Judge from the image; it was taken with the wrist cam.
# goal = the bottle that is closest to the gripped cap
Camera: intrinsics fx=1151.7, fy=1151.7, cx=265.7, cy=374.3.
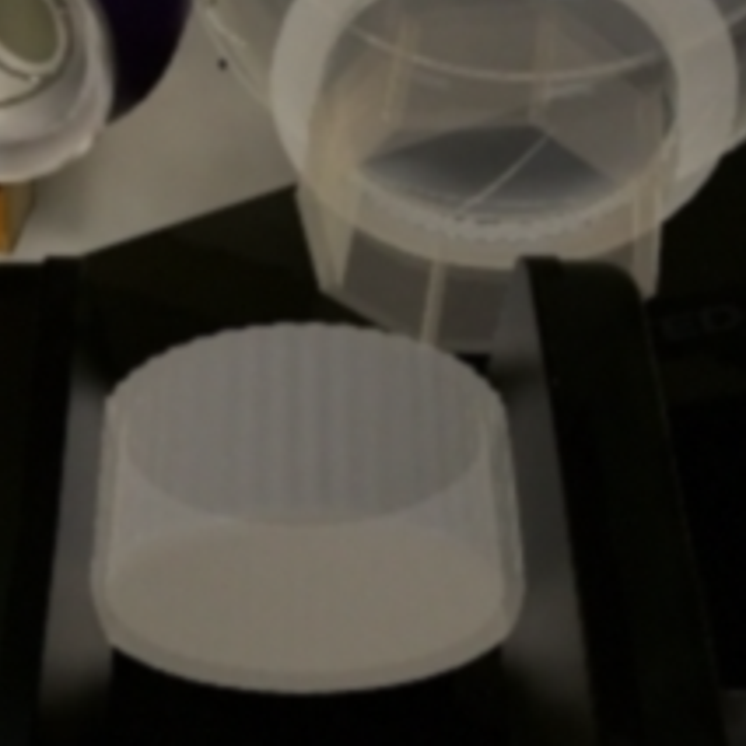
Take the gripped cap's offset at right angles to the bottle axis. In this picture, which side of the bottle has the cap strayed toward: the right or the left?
It has strayed toward the left.
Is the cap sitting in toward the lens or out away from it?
out
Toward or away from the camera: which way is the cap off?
Away from the camera
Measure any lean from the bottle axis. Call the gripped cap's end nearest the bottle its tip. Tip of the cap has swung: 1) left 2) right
1
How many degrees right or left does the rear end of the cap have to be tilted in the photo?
11° left.
